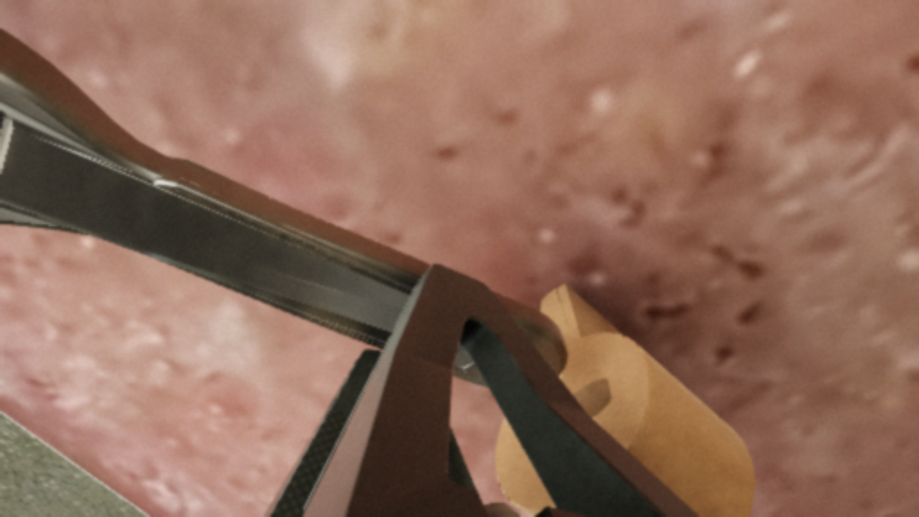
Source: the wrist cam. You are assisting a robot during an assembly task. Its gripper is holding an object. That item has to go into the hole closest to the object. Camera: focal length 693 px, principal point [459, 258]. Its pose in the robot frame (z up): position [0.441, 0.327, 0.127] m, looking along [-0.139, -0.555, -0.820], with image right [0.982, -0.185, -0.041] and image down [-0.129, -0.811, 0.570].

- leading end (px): [557, 368]
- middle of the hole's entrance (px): [566, 415]
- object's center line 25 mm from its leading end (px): [469, 332]
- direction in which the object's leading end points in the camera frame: [0.83, 0.38, 0.42]
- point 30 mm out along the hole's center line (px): [476, 345]
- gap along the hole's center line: 9 mm
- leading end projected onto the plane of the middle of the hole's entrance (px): [582, 388]
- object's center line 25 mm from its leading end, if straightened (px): [482, 307]
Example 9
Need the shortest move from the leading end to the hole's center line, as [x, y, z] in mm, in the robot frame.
[-4.5, -3.1, 5.1]
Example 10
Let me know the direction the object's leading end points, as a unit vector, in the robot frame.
[0.70, -0.69, -0.16]
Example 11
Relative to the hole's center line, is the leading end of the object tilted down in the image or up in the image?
up
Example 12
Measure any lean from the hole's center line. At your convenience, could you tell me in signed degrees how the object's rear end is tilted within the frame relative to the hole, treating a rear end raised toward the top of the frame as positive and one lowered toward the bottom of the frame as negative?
-14°
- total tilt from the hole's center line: 14 degrees
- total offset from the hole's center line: 7 mm
